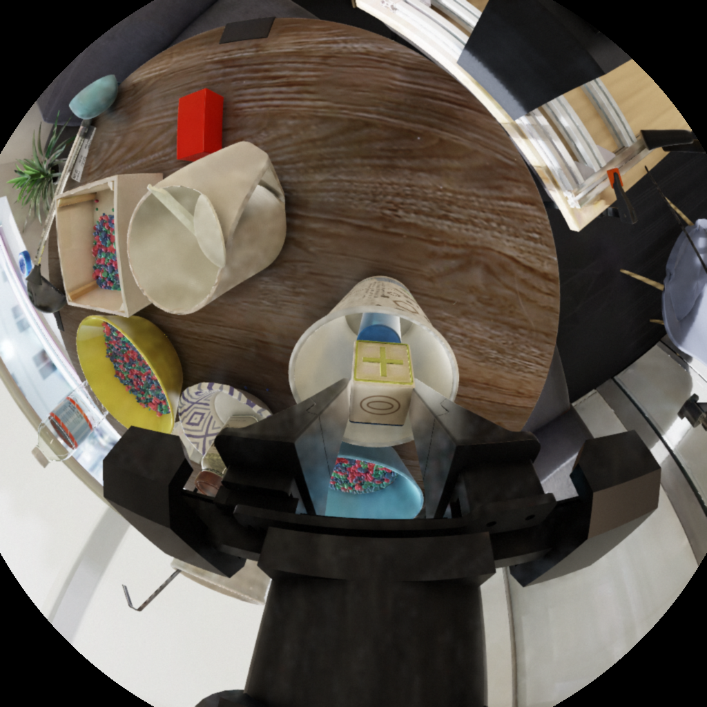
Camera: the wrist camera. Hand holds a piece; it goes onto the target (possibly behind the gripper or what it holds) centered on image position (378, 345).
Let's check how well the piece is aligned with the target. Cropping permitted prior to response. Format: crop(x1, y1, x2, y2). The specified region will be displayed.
crop(270, 280, 430, 440)
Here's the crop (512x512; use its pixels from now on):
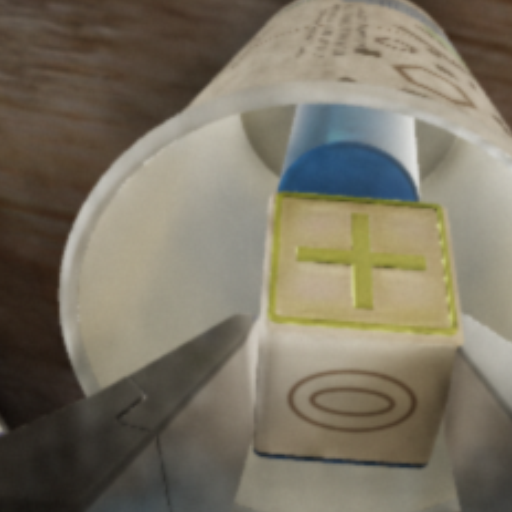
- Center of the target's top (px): [348, 210]
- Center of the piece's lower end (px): [350, 263]
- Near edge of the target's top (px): [352, 142]
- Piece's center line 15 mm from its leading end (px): [348, 325]
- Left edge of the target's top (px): [274, 204]
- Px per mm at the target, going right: 4.9
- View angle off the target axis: 28.2°
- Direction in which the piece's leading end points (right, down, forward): [0.08, -0.63, 0.77]
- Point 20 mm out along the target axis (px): [343, 261]
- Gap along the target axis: 0.0280 m
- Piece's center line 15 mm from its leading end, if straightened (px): [346, 313]
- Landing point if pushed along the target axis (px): [355, 190]
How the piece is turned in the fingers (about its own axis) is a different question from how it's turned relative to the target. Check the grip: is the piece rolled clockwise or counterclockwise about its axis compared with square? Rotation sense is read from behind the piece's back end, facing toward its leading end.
Clockwise
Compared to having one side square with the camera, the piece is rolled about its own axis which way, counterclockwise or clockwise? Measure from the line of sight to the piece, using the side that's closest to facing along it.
Clockwise
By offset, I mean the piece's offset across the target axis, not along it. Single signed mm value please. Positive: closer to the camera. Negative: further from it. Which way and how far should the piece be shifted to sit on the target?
-4.6
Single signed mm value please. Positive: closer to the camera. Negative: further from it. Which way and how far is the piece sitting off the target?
4.6
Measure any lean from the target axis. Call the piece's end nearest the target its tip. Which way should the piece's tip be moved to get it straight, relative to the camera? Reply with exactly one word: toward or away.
away
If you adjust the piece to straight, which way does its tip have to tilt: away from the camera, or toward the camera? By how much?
Away from the camera, 9.5 degrees
